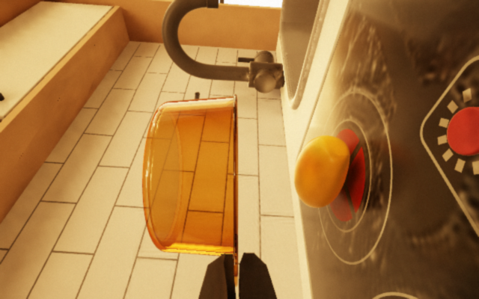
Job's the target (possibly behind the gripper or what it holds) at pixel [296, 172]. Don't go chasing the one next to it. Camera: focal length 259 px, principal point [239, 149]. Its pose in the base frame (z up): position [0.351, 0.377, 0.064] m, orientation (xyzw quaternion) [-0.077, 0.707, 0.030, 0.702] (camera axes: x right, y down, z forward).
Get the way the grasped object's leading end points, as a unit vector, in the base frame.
[0.02, -0.06, -1.00]

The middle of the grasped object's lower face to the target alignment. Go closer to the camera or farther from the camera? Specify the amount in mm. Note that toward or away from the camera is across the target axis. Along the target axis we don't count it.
Can't tell exactly from this view: probably between 7.0 mm closer and 4.0 mm farther. A closer look or another angle would help.

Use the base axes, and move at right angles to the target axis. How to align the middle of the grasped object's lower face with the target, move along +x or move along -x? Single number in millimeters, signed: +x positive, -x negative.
2.5

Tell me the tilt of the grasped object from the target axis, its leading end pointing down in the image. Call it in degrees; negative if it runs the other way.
-4

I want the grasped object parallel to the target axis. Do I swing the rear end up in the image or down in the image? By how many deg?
4° up

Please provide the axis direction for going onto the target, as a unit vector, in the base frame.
[0.00, 0.00, -1.00]

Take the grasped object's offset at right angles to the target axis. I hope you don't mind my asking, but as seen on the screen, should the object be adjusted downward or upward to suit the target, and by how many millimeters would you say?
Upward, 2.9 mm

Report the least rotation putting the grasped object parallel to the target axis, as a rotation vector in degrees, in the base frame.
[4, 1, 0]
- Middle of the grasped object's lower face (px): [236, 174]
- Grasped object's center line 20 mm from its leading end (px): [199, 174]
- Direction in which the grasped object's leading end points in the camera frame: [1.00, 0.00, 0.02]

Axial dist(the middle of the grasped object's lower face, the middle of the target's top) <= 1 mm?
No
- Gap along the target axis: 32.6 mm
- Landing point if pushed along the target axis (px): [296, 178]
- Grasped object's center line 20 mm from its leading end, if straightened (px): [199, 172]
